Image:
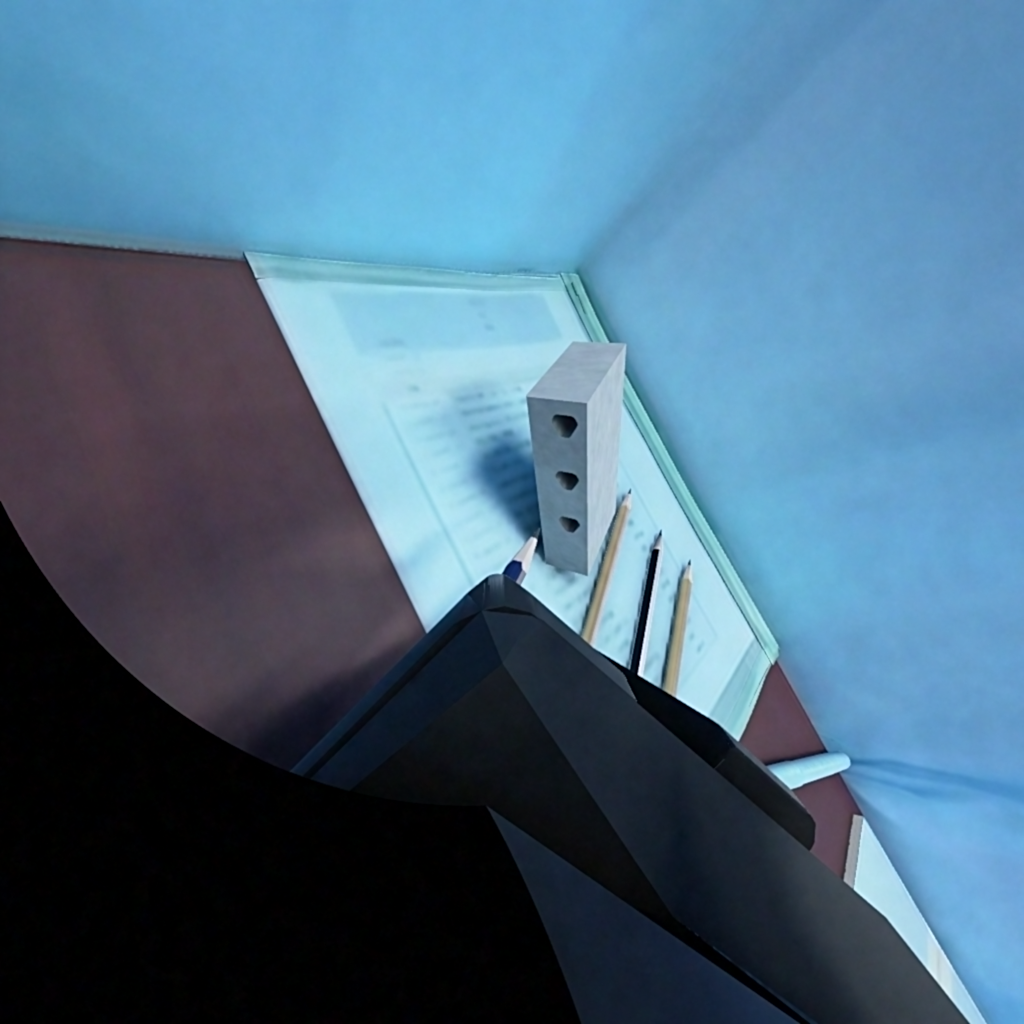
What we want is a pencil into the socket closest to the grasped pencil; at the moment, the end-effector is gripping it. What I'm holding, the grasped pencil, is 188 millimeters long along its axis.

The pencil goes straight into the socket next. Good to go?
No. Tilt the pencil's back end 4° further from the camera, pivoting on its leading end. Shift the pencil 2 mm further from the camera. Then slide it straight in.
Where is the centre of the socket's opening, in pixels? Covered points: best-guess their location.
(567, 480)
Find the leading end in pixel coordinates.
(539, 528)
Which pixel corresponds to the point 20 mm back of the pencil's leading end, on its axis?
(516, 570)
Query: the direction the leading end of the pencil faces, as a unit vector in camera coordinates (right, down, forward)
[0.40, -0.64, 0.66]
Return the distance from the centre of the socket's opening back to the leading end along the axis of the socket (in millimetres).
29 mm
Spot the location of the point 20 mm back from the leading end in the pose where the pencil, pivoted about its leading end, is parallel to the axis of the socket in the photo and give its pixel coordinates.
(514, 571)
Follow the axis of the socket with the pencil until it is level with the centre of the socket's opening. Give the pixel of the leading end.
(568, 477)
